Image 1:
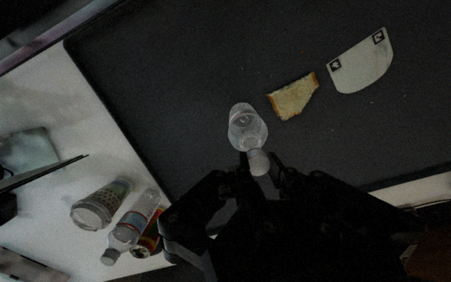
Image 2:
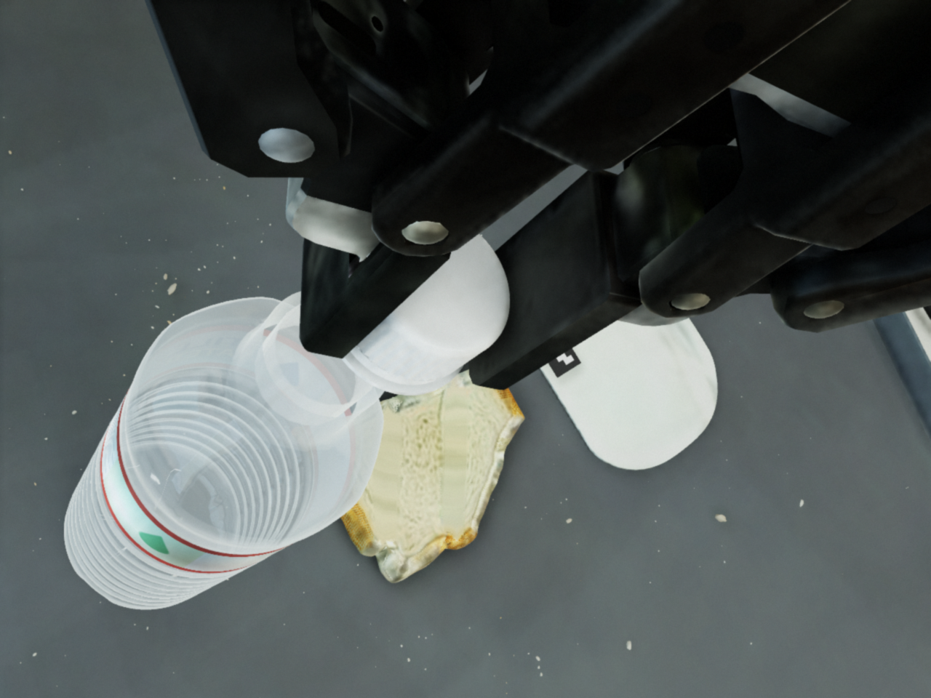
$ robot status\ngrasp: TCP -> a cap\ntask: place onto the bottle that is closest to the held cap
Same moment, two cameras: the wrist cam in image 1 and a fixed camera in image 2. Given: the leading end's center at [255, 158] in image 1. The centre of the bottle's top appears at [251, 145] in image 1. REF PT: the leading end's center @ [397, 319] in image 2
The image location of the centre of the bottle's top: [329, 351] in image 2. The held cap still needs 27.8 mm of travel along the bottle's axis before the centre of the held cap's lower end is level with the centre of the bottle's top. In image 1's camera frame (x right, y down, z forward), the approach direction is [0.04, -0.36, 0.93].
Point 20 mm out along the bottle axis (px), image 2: [369, 312]

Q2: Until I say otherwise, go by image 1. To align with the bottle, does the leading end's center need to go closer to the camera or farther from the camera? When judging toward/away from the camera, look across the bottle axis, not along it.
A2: Closer

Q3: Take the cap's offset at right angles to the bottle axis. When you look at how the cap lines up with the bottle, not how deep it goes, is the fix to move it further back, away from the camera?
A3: No
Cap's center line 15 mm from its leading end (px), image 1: [257, 165]
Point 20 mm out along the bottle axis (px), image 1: [253, 151]

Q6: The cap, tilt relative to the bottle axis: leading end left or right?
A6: Left
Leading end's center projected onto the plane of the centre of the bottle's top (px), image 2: [337, 373]
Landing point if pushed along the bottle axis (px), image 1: [252, 148]

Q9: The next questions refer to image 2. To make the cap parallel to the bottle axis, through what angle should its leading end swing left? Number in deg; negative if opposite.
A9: -1

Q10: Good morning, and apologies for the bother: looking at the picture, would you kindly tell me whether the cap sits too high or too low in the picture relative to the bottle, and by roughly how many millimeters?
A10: Too low, by 4 mm

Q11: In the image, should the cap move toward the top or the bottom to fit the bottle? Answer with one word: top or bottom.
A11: top
